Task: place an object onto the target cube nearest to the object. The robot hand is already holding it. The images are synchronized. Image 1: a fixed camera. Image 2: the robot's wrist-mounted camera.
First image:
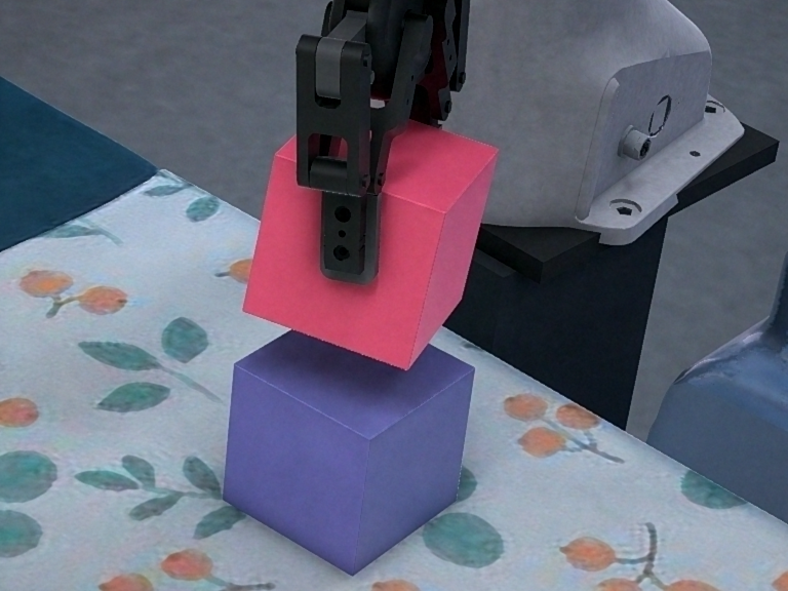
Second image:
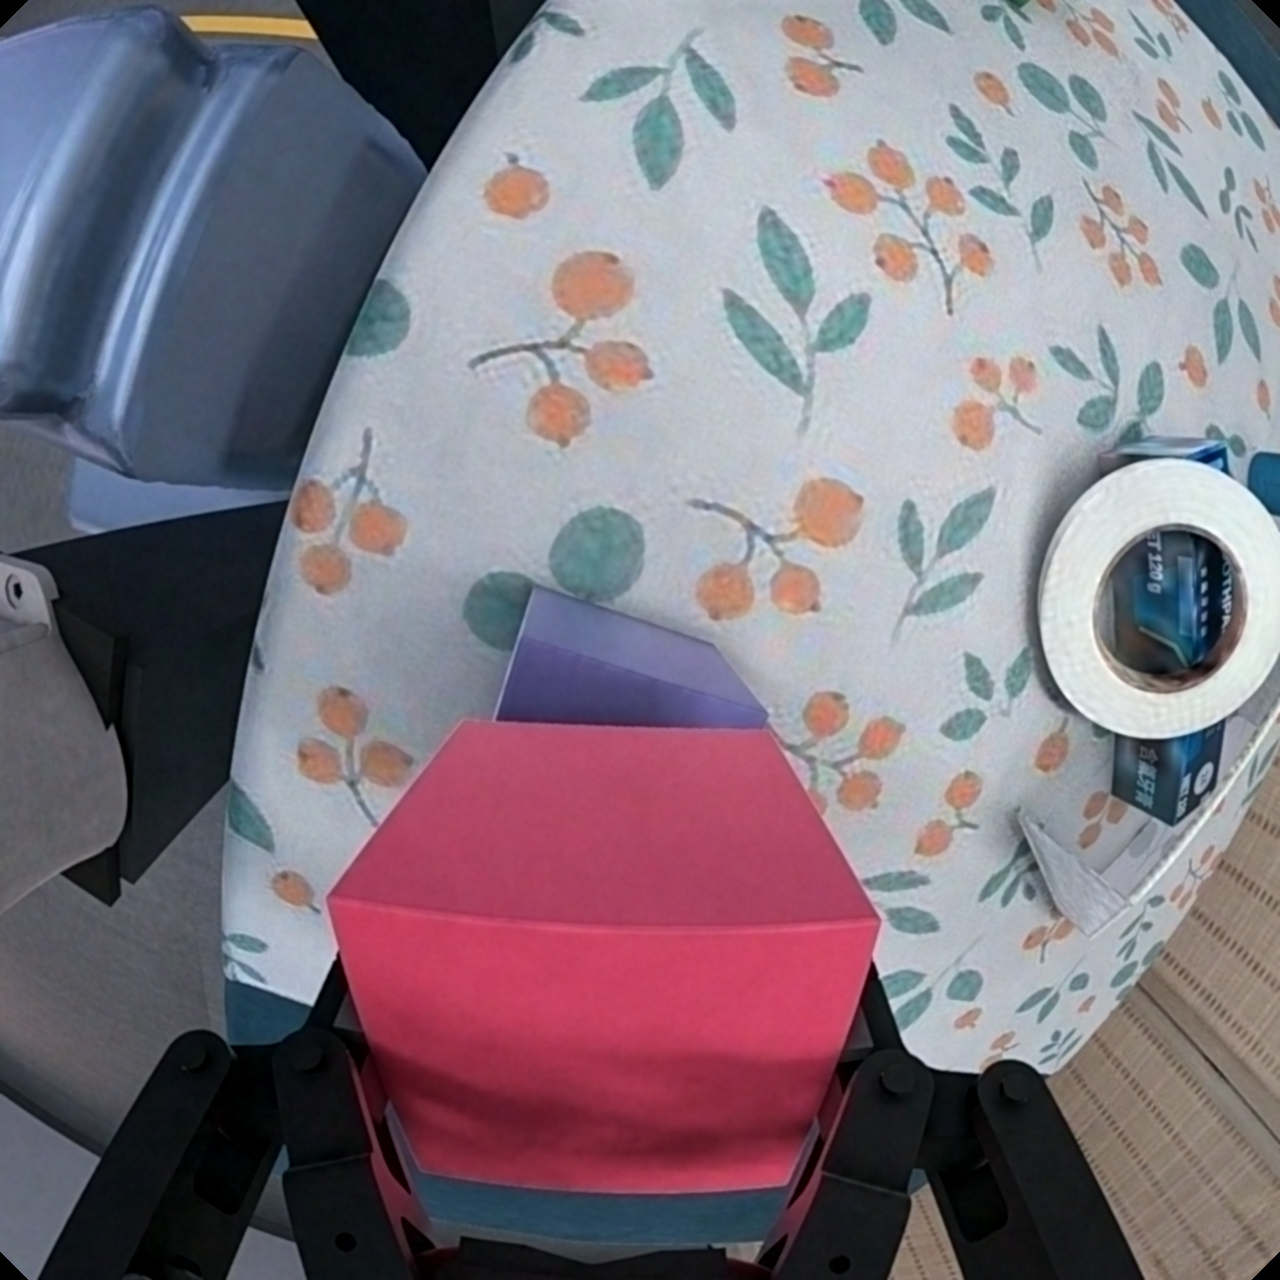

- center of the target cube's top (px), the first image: (355, 365)
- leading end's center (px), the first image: (354, 305)
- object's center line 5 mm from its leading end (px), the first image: (356, 294)
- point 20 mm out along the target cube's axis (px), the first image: (360, 324)
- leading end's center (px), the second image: (612, 860)
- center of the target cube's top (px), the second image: (607, 791)
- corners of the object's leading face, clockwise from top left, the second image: (461, 718), (771, 728), (739, 965), (483, 956)
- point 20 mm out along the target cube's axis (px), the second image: (612, 830)
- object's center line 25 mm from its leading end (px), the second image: (608, 923)
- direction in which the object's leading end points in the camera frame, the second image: [-0.01, -0.21, 0.98]
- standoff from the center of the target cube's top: 27.5 mm
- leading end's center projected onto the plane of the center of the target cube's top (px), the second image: (605, 803)
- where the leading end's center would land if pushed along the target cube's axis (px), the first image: (347, 361)
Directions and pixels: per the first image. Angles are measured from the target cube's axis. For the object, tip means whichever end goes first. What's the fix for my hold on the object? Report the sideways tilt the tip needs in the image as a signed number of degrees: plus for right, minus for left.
5°
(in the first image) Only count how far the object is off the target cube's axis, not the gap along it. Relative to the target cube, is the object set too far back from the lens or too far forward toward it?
Too far back from the lens, 1.6 mm.
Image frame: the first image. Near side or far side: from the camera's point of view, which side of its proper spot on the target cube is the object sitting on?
Far side
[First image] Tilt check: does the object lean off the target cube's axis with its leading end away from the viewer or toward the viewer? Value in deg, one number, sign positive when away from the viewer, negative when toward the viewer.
-5
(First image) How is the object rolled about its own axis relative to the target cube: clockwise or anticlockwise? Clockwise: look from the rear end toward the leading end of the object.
anticlockwise
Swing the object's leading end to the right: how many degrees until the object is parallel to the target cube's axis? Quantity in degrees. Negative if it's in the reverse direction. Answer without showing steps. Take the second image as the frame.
-5
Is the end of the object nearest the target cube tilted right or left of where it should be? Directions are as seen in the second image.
right
